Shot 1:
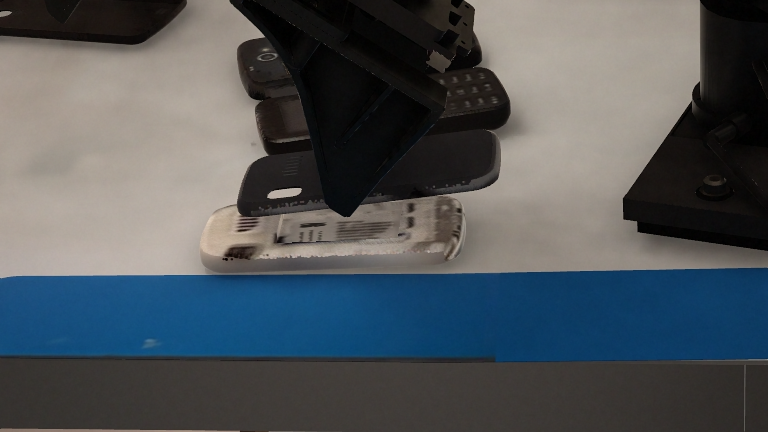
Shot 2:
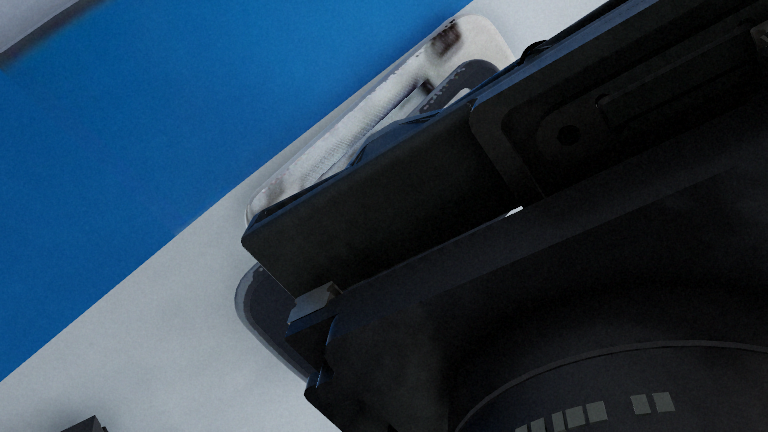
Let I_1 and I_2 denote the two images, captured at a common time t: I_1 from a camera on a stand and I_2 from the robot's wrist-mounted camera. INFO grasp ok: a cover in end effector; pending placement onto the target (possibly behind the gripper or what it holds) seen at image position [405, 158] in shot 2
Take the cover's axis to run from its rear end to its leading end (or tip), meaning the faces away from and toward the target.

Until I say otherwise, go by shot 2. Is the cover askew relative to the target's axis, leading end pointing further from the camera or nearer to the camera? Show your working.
If it were straight, the cover would be seen about 29° from end-on
It's seen about 31° from end-on
Its rear end leans 31 - 29 = 2° further from the camera, so its leading end points nearer to the camera
Final answer: nearer

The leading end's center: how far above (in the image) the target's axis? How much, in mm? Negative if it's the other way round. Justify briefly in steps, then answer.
Leading end at [406, 220], target at [405, 158]
Gap along the axis ≈ 17.7 mm
Pushed straight on, it lands at [385, 211]
Its miss has a component of 56.5 px toward the bottom of the picture
Scale that way ≈ 2.75 px/mm
Offset = 56.5 / 2.75 = 20.5 mm
Final answer: -20.5

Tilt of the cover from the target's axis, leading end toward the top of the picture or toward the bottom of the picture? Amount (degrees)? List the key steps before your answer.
Leading end at [406, 220]
10 mm back along its center line: [421, 225]
If it were straight, that would be at [419, 227]
The difference has a component of 2.3 px toward the top of the picture
At about 3.13 px/mm, that's 2.3 / 3.13 = 0.7 mm
Its rear end leans asin(0.7 / 10) = 4° that way, so its leading end points toward the bottom of the picture
Final answer: 4° down

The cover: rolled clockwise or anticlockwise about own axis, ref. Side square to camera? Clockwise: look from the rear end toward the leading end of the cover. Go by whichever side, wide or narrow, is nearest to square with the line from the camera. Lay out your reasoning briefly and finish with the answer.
Across its leading end, its midline runs from [275, 356] to [516, 105]
Square to the camera, that would run from [357, 393] to [455, 48]
So it's rolled about 32° clockwise
Final answer: clockwise
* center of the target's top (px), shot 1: [332, 222]
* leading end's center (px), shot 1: [370, 177]
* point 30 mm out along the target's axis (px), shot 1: [325, 164]
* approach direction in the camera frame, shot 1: [0.09, 0.88, 0.47]
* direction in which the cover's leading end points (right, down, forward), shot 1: [0.17, 0.87, 0.46]
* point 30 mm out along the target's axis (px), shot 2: [447, 167]
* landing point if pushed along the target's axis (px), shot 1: [373, 211]

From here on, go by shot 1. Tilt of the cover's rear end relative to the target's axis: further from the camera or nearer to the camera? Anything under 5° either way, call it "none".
none

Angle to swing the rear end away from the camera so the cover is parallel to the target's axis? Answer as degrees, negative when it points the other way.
-1
